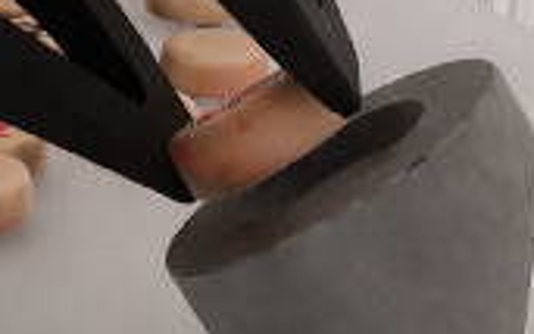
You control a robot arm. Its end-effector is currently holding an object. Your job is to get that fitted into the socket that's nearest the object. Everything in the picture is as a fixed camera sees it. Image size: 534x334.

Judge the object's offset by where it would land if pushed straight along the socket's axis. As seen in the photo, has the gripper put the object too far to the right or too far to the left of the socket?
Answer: It has put it too far to the left.

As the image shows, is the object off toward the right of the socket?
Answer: No

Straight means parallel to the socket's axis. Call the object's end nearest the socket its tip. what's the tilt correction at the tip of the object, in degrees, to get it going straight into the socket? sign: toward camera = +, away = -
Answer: -5.9°

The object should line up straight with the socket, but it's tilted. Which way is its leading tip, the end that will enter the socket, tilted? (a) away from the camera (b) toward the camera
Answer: b

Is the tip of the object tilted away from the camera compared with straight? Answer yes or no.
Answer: no
